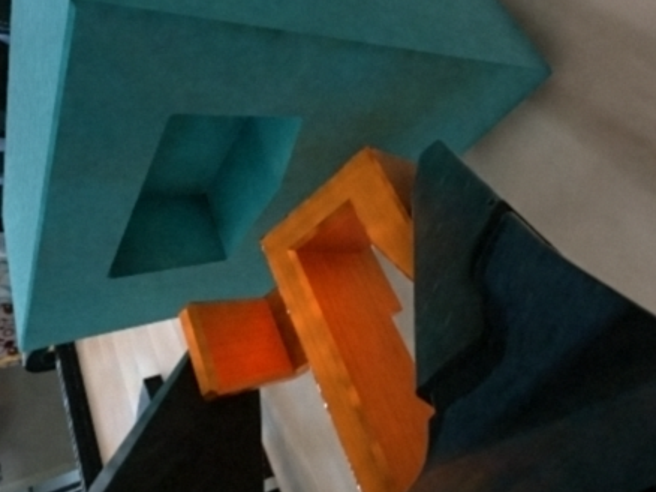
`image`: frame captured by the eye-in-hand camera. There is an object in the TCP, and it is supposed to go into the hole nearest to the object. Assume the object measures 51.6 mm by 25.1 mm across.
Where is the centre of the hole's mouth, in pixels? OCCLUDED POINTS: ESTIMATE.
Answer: [206, 207]

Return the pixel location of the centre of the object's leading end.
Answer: [304, 242]

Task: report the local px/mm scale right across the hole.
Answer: 5.3

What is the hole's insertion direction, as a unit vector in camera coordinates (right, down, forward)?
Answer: [-0.37, -0.83, 0.41]

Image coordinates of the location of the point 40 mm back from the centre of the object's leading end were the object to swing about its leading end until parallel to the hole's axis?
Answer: [395, 467]

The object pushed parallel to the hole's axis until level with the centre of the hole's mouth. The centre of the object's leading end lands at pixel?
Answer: [280, 181]

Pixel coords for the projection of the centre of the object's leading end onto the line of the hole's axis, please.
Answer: [226, 271]

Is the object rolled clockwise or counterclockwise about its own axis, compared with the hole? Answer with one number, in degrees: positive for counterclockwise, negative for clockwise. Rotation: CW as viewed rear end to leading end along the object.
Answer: -18

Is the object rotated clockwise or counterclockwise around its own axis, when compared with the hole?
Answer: clockwise

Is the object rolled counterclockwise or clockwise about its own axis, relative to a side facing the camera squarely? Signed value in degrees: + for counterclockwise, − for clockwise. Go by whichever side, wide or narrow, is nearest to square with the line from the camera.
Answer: 35

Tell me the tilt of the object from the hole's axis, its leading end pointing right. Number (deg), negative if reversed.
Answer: -2

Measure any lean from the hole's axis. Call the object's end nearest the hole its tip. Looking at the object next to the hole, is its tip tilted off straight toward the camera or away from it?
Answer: Its tip is tilted off away from the camera.

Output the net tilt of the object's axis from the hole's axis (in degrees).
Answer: 3 deg
